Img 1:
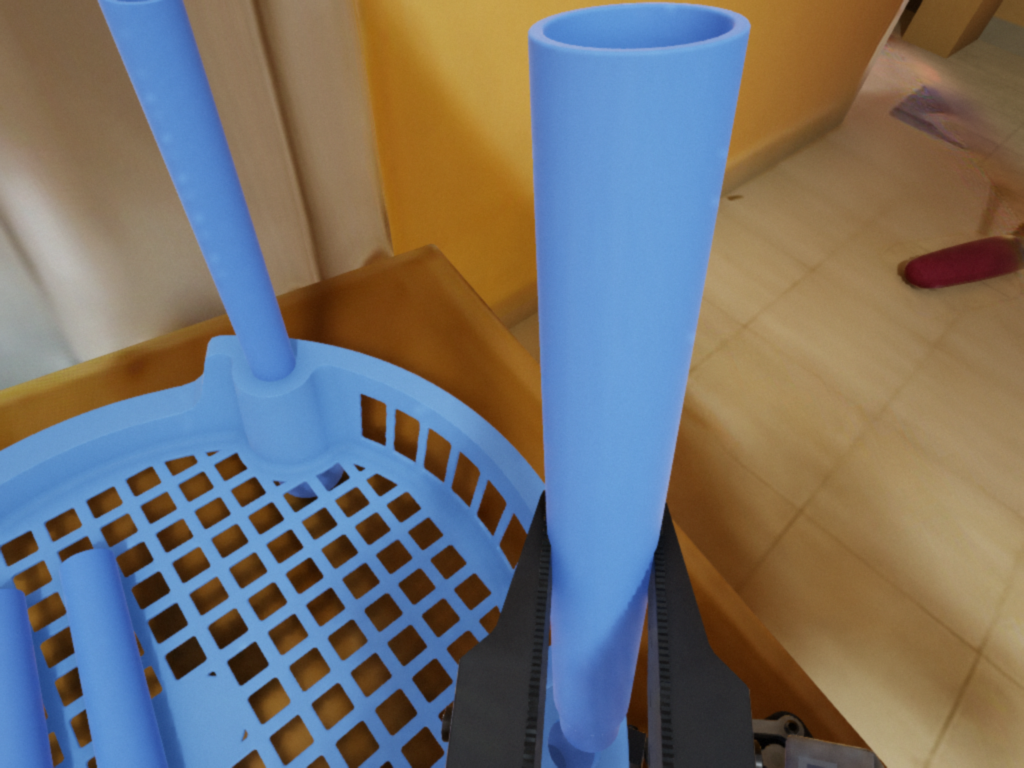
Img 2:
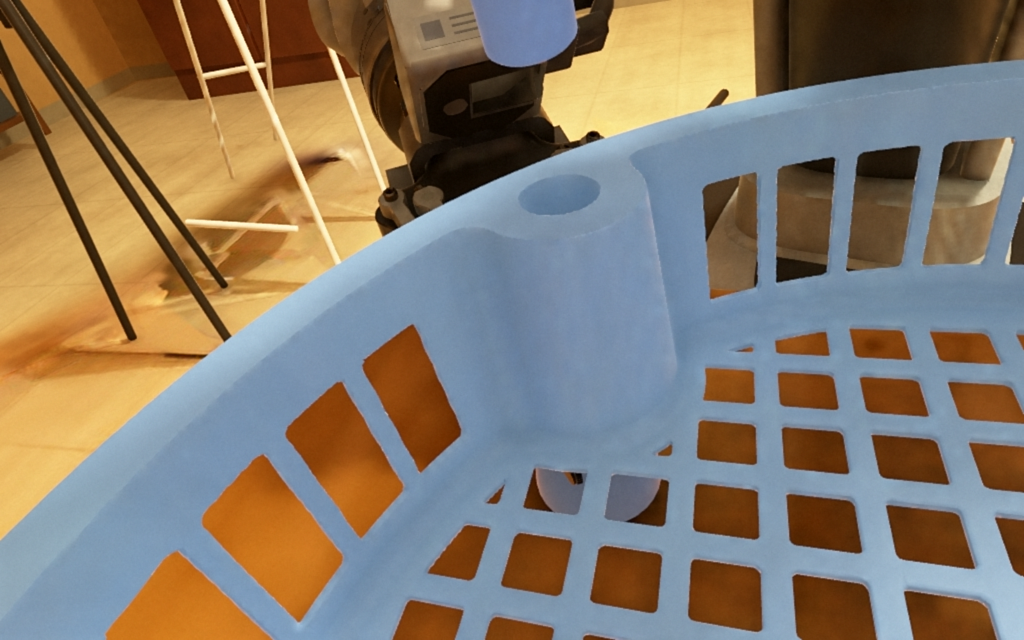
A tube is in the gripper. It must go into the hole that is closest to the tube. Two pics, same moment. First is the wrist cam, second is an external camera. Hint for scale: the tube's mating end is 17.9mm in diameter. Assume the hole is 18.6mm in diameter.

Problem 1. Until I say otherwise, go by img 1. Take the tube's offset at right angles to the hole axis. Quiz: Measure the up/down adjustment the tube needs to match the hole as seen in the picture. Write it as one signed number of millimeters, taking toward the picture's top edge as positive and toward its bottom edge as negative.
-2 mm
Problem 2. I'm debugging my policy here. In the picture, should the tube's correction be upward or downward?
Downward
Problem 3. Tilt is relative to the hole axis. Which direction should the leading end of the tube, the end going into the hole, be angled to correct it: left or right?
left
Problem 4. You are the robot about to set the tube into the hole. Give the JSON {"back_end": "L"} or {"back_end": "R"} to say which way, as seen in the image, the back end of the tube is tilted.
{"back_end": "L"}
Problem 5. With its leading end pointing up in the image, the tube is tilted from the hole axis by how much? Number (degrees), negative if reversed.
-10
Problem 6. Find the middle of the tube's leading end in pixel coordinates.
[589, 720]
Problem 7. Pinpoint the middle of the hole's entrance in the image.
[574, 743]
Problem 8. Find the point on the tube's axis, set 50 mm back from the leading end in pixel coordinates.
[594, 645]
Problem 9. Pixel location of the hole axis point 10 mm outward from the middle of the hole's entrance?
[580, 739]
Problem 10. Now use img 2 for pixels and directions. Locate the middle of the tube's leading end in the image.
[531, 42]
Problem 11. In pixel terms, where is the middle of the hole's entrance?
[559, 193]
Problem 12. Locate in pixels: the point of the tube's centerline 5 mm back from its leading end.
[526, 17]
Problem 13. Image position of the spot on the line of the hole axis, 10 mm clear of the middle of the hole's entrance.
[553, 152]
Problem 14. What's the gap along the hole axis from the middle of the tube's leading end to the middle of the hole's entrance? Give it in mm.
34 mm
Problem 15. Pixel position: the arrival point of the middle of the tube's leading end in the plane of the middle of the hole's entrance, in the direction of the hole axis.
[554, 199]
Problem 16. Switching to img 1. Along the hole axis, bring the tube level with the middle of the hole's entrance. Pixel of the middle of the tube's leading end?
[571, 736]
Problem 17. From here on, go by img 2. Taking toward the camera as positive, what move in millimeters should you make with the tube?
-2 mm
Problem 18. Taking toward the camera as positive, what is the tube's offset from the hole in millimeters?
2 mm
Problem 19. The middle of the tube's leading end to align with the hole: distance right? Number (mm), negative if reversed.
1
